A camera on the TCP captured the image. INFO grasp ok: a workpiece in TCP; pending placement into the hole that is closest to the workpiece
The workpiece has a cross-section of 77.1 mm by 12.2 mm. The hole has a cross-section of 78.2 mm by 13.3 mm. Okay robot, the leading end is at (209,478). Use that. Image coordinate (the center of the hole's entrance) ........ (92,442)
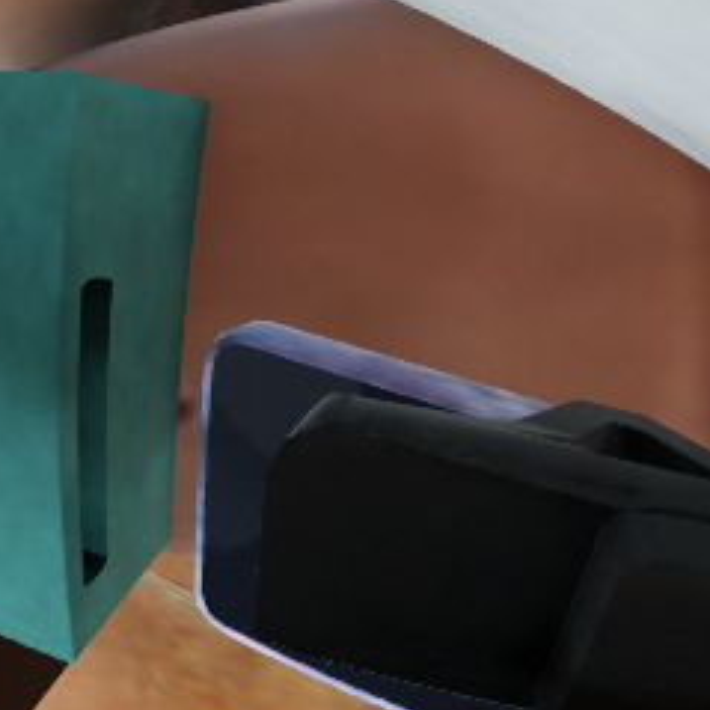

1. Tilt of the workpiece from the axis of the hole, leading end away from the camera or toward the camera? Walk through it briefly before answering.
If it were straight, the workpiece would be seen about 73° from end-on
It's seen about 60° from end-on
Its back end leans 73 - 60 = 13° toward the camera, so its leading end points away from the camera
Answer: away

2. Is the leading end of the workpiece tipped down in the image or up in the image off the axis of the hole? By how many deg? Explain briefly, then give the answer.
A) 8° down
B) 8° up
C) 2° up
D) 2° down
Leading end at (209,478)
10 mm back along its center line: (246,494)
If it were straight, that would be at (251,488)
The difference has a component of 6.3 px down in the image
At about 4.53 px/mm, that's 6.3 / 4.53 = 1.4 mm
Its back end leans asin(1.4 / 10) = 8° that way, so its leading end points up in the image
Answer: B

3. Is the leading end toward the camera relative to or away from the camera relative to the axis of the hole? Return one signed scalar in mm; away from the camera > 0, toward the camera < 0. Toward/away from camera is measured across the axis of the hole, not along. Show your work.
Leading end at (209,478), hole at (92,442)
Gap along the axis ≈ 29.2 mm
Pushed straight in, it lands at (96,447)
Its miss has a component of 5.4 px away from the camera
Scale that way ≈ 1.88 px/mm
Offset = 5.4 / 1.88 = 2.9 mm
Answer: 2.9

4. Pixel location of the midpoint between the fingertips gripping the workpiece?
(546,595)

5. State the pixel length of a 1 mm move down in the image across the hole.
4.3

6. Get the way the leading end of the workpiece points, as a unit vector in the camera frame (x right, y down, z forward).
[-0.90, -0.27, 0.33]

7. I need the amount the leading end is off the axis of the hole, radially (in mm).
3.0
